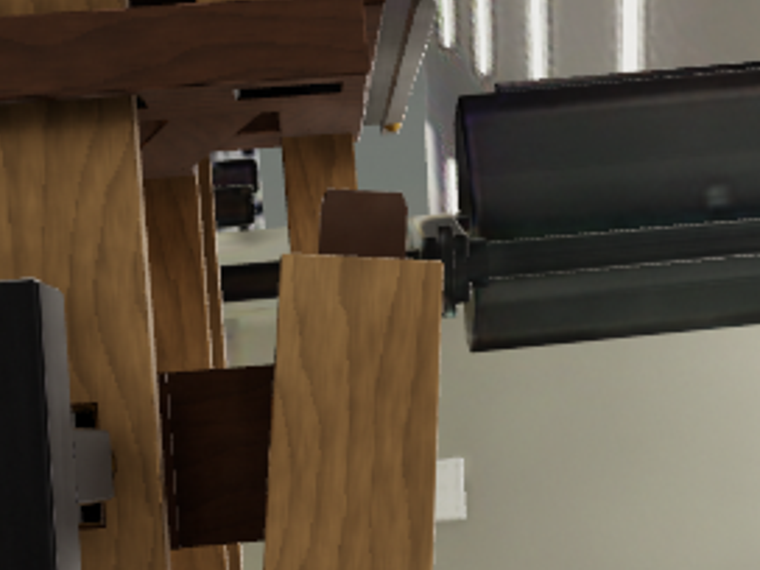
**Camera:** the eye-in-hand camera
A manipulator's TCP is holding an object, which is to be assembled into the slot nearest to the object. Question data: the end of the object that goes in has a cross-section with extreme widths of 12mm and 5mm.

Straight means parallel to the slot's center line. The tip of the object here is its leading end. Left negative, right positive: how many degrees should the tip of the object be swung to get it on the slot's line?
-7.2°
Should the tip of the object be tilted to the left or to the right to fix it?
The tip should be tilted to the left.
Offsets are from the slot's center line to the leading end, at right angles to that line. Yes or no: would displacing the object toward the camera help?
No
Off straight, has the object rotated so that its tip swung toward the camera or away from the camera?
Away from the camera
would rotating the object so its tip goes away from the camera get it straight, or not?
no
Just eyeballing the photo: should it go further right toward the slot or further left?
It should go further left.
